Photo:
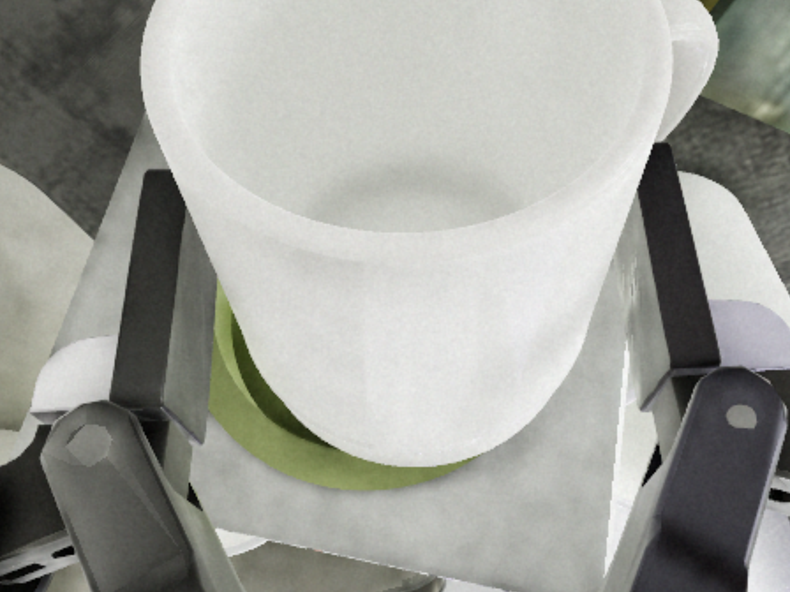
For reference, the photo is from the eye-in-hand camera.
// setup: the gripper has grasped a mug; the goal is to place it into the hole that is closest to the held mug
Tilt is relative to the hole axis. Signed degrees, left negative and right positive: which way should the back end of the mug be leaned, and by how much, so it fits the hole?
-2.3°

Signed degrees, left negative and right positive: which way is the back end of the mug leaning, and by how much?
+2.3°

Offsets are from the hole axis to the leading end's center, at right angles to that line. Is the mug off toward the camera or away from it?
toward

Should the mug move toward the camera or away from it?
away

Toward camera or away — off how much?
9.1 mm toward the camera.

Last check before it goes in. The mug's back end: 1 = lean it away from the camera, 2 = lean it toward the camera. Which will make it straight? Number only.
2

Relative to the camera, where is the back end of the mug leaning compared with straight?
Away from the camera

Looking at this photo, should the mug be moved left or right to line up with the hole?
It should be moved left.
